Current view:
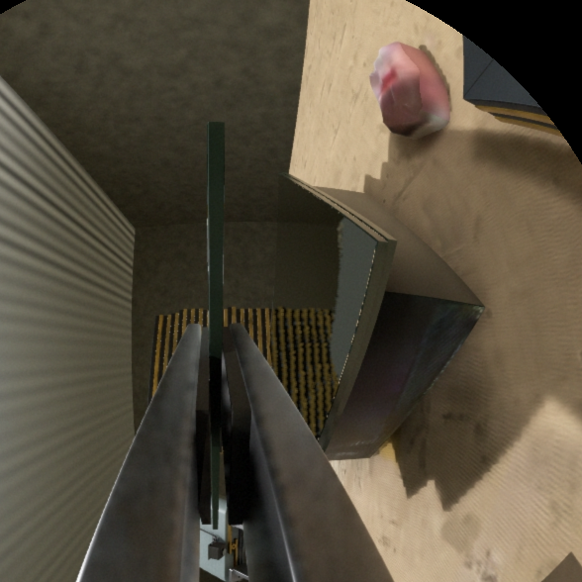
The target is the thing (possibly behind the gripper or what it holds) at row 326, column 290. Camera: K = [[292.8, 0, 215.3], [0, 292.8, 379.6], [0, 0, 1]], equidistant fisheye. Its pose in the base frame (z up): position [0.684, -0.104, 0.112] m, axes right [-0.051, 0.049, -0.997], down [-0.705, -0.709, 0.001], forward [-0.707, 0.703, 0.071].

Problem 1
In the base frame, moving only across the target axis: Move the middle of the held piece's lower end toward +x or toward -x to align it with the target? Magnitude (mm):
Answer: -x, 18 mm
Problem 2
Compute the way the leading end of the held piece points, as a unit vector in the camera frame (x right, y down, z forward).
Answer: [1.00, -0.02, 0.02]
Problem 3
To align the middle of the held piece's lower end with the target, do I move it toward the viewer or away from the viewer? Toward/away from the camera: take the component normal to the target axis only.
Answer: Away
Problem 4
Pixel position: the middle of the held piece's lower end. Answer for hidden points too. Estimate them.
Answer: (214, 312)
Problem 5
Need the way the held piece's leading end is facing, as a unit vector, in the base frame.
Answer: [-0.05, 0.07, -1.00]
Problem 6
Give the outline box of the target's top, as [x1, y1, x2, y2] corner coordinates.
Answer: [269, 172, 378, 512]
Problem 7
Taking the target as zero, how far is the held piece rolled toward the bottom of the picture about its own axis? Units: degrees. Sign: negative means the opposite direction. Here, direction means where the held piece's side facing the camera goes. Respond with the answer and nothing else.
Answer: -4
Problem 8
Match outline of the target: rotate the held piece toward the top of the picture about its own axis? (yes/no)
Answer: No
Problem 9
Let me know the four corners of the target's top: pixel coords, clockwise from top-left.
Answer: (278, 172), (378, 239), (286, 512), (269, 347)
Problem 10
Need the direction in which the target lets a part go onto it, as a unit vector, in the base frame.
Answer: [0.00, 0.00, -1.00]
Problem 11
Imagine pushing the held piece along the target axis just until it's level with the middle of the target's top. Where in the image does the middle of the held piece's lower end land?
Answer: (298, 313)
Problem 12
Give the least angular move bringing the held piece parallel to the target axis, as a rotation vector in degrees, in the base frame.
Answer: [-4, -3, 0]
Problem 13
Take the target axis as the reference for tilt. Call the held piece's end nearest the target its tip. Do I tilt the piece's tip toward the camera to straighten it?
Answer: Yes.
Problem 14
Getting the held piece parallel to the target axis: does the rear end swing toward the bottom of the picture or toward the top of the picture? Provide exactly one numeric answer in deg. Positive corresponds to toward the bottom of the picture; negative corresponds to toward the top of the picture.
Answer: 0
